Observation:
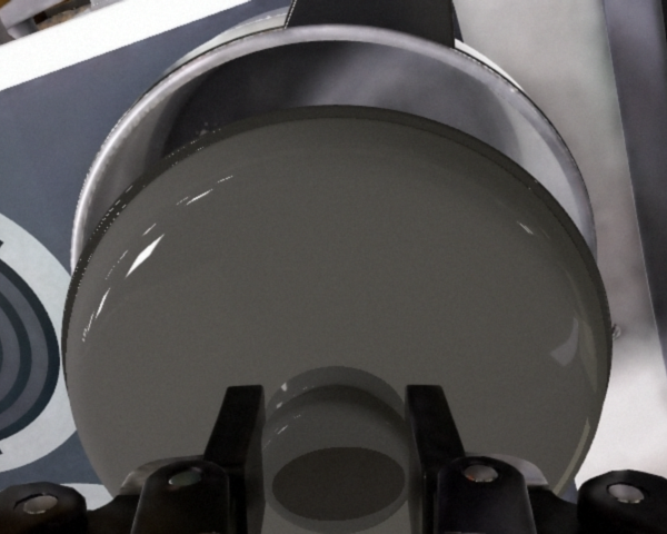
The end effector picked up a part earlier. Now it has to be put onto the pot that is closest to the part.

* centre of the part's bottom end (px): x=336, y=372
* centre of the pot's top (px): x=334, y=296
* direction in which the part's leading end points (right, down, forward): [0.00, -0.41, 0.91]
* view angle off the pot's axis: 30°
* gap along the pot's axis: 16 mm
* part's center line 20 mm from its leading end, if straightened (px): x=337, y=430
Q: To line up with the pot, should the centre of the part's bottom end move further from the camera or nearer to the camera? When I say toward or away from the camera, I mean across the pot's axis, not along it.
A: nearer
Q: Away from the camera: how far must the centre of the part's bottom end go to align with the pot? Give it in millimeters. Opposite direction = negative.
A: -10
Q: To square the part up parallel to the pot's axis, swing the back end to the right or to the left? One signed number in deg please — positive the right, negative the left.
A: 1
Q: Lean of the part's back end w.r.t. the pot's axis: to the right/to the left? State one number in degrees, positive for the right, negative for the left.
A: -1
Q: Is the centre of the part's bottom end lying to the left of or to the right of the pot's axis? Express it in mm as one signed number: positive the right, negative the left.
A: 0
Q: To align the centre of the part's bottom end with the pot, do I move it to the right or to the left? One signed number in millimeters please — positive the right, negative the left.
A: 0
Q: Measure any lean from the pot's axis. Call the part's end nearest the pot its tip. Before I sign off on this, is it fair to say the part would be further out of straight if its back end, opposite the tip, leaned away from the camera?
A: No
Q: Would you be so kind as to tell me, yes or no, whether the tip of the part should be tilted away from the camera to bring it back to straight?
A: No
